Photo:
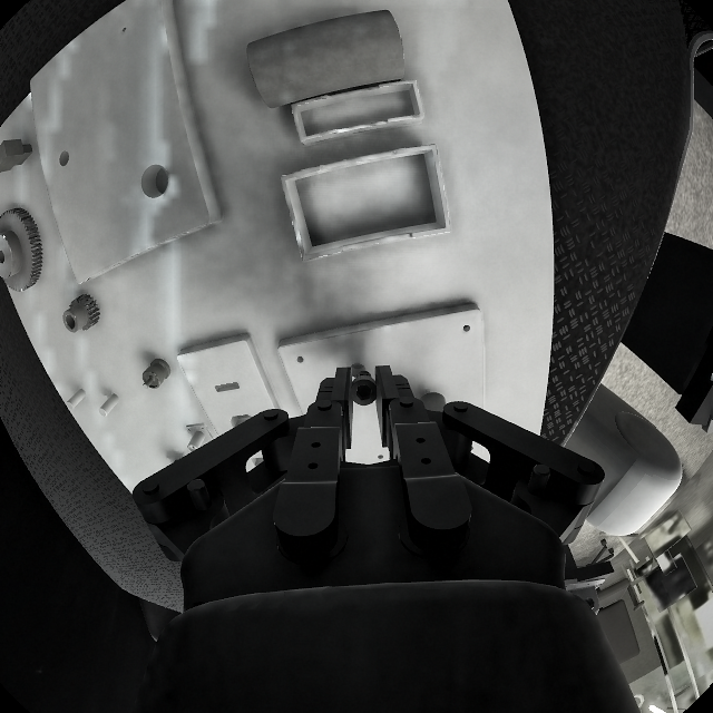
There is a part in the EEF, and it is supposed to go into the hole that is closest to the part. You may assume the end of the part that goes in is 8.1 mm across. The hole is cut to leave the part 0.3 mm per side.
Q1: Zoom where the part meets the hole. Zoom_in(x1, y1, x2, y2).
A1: zoom_in(290, 340, 410, 460)
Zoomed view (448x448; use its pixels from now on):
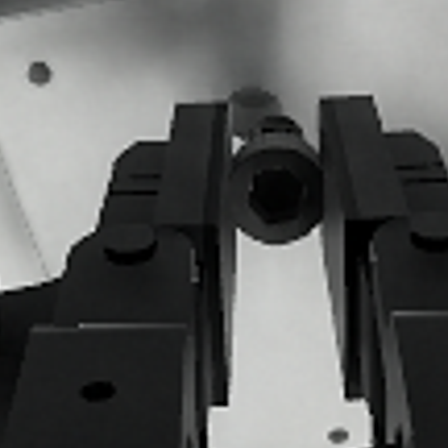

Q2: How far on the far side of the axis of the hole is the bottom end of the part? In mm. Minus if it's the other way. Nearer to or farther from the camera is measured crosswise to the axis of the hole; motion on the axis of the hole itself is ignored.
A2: 2.1

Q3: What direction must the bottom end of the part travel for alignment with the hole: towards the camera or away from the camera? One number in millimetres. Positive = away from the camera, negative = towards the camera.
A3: -2.1

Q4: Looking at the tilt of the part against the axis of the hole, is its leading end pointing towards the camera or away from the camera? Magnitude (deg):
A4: Away, 20°

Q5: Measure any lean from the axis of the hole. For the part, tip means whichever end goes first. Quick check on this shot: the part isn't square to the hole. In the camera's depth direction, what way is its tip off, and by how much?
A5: Away from the camera, 20°

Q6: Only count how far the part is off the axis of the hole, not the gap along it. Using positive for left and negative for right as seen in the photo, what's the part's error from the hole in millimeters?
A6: -3.5 mm

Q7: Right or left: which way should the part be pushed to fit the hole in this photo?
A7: It should be pushed to the left.

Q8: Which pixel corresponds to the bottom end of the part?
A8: (276, 142)

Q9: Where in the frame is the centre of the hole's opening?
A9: (252, 114)

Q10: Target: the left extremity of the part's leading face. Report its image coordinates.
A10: (248, 141)

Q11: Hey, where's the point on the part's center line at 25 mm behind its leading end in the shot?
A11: (276, 189)

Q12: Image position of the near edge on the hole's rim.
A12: (252, 88)

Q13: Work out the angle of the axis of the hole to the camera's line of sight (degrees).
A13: 32°

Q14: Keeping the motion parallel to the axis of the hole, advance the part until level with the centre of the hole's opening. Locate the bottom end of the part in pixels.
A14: (276, 127)

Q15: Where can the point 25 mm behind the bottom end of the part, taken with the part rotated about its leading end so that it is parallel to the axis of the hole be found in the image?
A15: (276, 249)
